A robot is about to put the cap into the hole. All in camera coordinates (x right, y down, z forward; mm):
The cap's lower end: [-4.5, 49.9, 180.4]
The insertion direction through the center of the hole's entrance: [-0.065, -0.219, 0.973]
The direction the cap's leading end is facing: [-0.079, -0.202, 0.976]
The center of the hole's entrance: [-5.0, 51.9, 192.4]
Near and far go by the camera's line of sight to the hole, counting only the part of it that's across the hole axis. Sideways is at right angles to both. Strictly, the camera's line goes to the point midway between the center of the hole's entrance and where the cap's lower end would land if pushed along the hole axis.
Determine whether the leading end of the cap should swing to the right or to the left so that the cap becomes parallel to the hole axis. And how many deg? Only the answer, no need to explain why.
1° right
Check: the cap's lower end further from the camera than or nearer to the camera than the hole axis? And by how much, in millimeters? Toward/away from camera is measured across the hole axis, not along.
4.6 mm nearer
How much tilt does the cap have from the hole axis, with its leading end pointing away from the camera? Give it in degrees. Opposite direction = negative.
1
